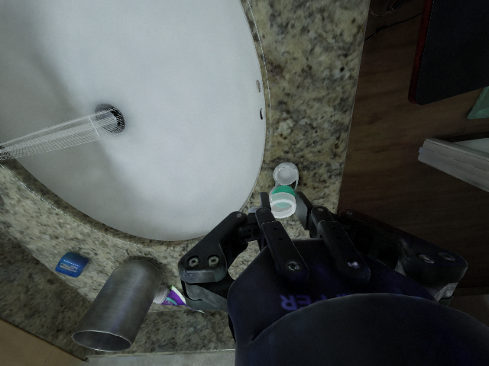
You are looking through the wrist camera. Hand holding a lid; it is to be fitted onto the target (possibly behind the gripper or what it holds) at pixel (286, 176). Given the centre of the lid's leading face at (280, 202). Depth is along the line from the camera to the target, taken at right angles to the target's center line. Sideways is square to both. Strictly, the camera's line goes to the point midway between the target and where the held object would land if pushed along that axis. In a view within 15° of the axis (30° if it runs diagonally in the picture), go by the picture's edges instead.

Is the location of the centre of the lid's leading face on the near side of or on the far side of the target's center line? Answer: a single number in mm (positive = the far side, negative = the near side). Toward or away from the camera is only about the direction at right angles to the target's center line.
1.7
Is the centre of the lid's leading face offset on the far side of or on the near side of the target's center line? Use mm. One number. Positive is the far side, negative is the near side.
1.7
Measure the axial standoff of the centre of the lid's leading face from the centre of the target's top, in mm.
43.9
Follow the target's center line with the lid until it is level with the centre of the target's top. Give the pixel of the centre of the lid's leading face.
(273, 181)
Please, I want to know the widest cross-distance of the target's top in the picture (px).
22
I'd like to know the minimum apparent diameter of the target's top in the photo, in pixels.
19
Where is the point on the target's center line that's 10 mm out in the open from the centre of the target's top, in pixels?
(288, 180)
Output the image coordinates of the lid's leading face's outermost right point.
(295, 198)
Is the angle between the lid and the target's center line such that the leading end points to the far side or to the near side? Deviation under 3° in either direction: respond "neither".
near side
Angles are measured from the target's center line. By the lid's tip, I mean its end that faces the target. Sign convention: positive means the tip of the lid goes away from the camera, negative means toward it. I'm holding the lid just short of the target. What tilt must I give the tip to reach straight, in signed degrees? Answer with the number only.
10
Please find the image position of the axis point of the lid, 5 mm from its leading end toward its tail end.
(280, 206)
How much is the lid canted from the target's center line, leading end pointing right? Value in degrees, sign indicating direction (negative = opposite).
4
